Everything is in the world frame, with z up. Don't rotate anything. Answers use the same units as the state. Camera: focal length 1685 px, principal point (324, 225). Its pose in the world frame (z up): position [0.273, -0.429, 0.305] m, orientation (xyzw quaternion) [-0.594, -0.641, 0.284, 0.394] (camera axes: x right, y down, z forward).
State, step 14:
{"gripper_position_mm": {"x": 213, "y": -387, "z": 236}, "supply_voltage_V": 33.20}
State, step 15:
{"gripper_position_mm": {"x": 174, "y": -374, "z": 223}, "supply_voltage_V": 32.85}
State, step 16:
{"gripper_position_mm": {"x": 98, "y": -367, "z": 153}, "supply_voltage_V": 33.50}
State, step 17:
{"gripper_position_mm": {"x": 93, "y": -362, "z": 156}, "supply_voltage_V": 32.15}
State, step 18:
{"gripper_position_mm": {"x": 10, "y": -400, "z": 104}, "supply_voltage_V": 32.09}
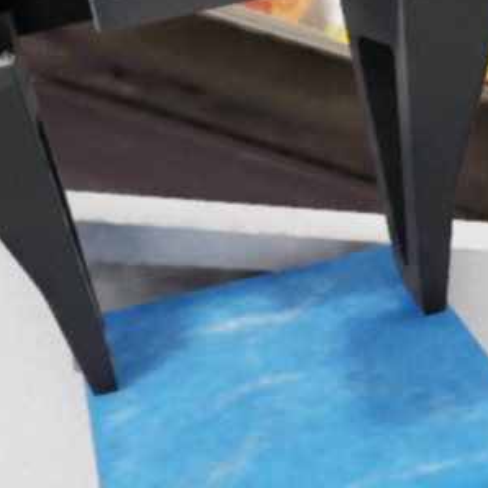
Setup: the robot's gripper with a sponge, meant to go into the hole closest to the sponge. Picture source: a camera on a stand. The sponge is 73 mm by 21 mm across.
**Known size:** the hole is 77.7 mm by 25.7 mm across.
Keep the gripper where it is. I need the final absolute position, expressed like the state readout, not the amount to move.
{"x": 10, "y": -400, "z": 104}
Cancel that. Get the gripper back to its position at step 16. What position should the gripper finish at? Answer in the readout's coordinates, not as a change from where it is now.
{"x": 98, "y": -367, "z": 153}
